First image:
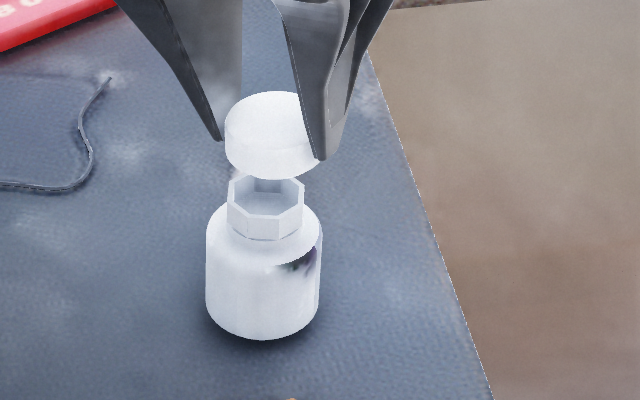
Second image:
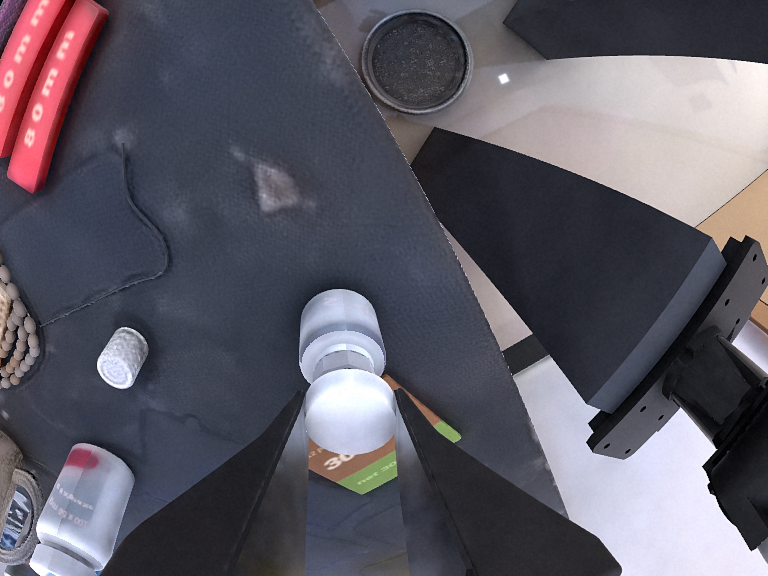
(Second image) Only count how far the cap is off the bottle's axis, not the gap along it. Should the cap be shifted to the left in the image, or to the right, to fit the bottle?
It should be shifted to the left.
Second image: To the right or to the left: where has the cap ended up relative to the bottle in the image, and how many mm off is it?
To the right, 1.0 mm
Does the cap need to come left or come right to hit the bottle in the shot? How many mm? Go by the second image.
Left, 1.0 mm
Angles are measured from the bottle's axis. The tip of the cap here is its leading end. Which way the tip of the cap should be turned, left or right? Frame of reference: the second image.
It should be turned to the left.
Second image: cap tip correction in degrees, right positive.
-3
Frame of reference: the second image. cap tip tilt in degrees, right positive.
3
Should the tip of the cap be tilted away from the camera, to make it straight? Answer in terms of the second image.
No
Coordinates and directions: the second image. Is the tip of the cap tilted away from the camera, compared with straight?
Yes
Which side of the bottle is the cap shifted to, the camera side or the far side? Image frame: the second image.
The camera side, 5.1 mm.
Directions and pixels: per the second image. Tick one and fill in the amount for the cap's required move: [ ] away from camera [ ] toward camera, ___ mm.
Away from camera, 5.1 mm
